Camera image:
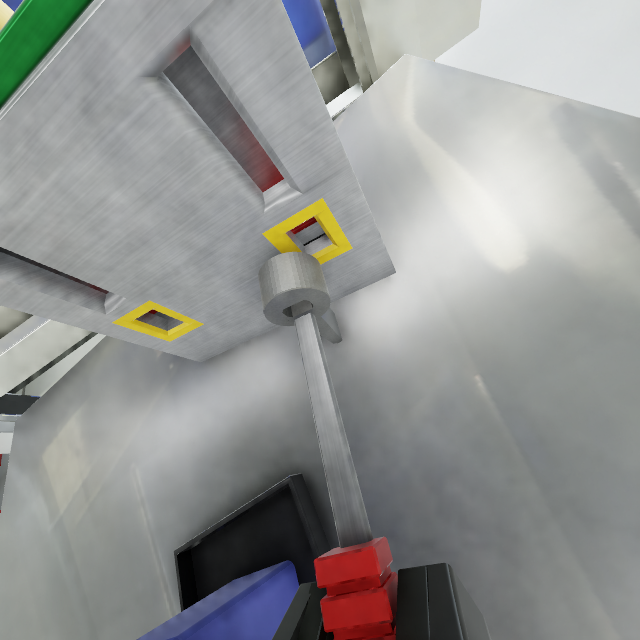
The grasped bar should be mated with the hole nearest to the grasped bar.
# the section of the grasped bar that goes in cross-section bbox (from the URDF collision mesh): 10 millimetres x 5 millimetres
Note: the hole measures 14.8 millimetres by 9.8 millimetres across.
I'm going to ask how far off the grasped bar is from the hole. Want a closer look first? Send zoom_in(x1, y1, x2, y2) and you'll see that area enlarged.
zoom_in(250, 270, 380, 400)
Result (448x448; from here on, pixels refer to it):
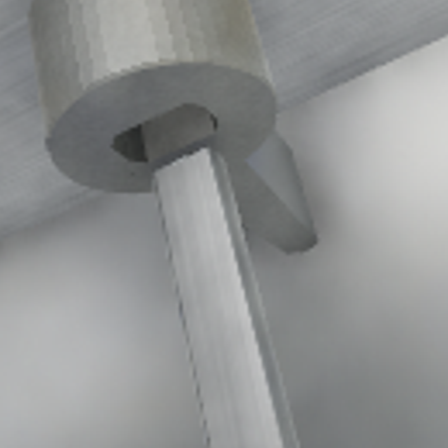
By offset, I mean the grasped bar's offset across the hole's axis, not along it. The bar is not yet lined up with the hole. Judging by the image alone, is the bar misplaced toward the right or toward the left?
Toward the right
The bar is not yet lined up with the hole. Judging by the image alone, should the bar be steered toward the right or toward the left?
Toward the left
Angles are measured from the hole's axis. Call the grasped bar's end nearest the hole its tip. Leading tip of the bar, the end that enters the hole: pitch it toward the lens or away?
Toward the lens
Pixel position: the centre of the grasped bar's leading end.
[186, 162]
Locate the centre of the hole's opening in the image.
[165, 134]
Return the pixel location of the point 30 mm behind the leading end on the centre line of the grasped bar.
[232, 359]
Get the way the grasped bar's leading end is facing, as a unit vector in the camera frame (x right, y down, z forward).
[-0.22, -0.80, 0.56]
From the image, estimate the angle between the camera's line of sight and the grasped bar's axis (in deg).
54 degrees
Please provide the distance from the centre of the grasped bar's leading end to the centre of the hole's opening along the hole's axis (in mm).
5.4 mm
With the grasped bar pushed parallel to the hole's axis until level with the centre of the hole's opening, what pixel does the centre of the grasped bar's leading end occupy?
[178, 130]
